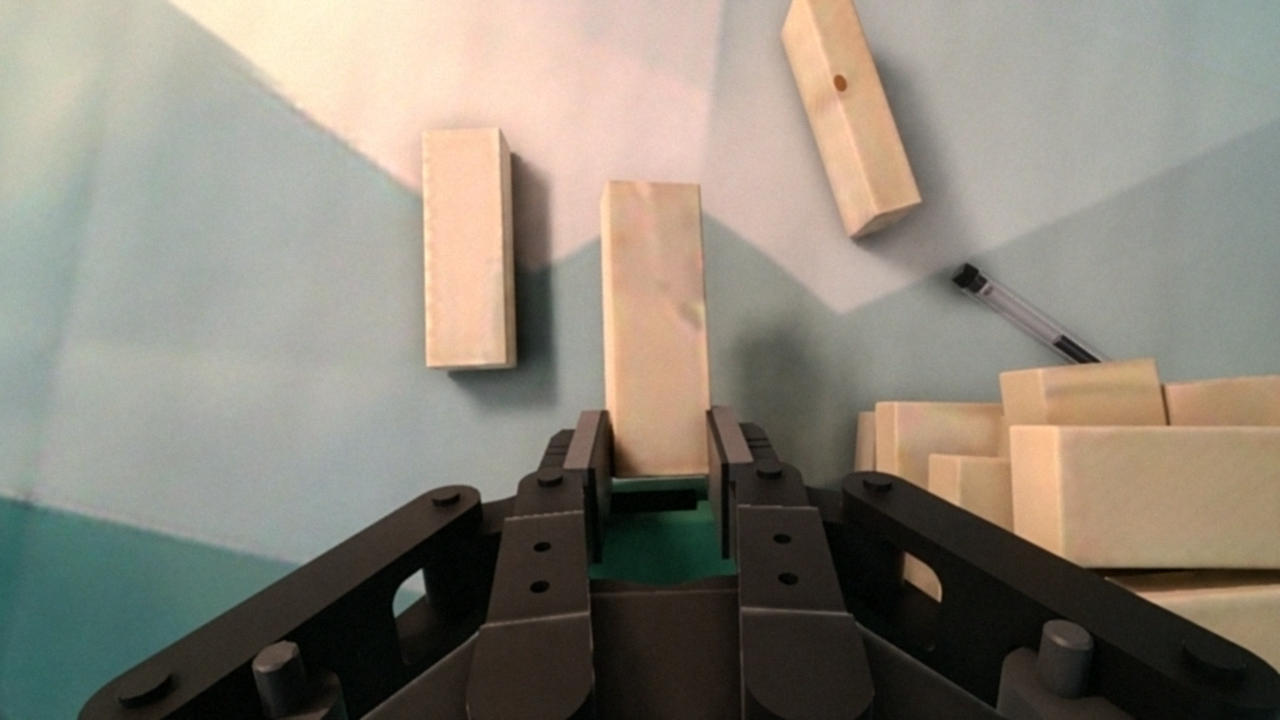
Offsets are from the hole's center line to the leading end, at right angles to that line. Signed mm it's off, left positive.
-3.6 mm
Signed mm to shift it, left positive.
3.6 mm
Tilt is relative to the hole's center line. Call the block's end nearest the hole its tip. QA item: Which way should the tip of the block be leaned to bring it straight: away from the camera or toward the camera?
The tip should be leaned 14° away from the camera.
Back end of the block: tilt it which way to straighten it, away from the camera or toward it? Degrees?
Toward the camera, 14°
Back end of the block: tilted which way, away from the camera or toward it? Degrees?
Away from the camera, 14°
